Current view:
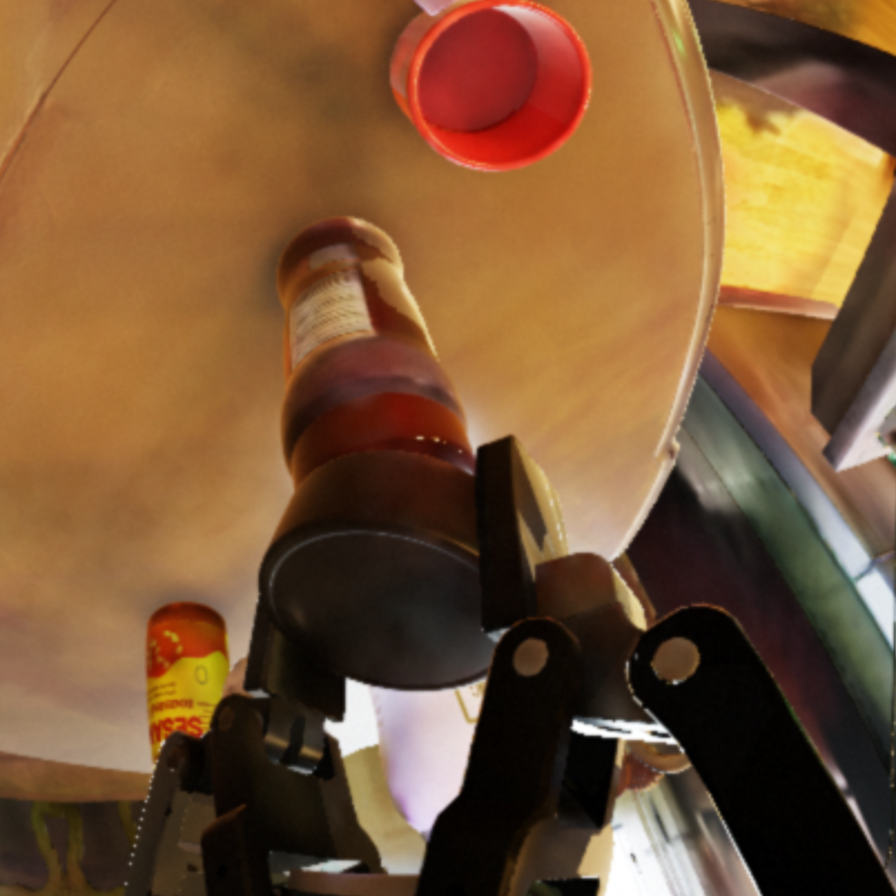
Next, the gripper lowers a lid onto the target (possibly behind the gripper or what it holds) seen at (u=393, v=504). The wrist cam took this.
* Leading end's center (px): (405, 549)
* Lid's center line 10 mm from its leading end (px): (396, 586)
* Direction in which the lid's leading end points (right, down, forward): [0.05, -0.64, 0.77]
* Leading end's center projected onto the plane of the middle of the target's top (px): (392, 503)
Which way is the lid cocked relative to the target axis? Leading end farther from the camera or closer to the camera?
Farther
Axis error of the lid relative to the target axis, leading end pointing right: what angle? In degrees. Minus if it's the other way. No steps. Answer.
20
